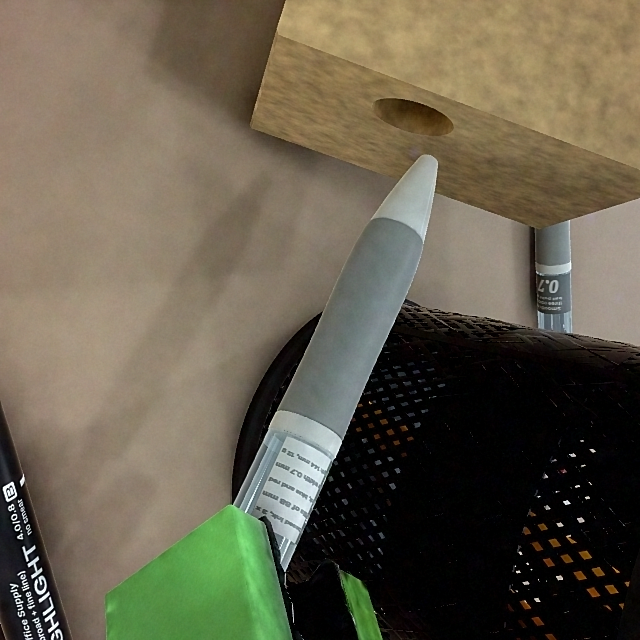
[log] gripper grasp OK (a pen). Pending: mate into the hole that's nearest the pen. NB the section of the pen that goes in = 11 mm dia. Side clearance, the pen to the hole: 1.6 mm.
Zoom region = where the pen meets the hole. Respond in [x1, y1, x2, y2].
[290, 30, 610, 350]
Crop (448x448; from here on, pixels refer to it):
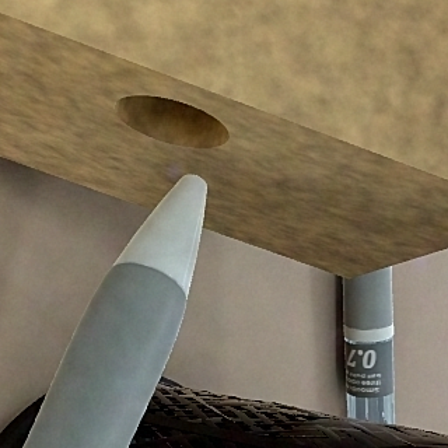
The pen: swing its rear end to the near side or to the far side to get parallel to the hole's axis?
far side
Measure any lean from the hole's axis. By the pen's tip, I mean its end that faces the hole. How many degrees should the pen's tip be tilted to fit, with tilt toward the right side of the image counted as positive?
-7°
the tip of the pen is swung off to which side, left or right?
right
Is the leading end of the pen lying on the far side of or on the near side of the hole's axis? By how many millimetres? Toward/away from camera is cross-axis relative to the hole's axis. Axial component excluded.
far side, 3.2 mm
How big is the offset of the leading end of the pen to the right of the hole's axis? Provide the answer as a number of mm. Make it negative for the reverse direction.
4.8
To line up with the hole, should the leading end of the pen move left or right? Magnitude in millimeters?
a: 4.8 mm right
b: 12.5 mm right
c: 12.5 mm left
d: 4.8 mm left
d
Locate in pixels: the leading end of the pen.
(194, 182)
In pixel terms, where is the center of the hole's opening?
(171, 122)
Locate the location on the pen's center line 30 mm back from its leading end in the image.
(100, 391)
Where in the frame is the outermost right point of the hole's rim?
(228, 139)
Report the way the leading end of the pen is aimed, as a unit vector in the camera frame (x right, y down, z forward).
[0.40, -0.85, 0.34]
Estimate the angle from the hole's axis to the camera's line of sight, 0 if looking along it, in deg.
70°
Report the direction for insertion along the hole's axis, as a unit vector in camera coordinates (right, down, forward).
[0.29, -0.95, 0.07]
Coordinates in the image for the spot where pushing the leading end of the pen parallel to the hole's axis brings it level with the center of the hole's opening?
(206, 142)
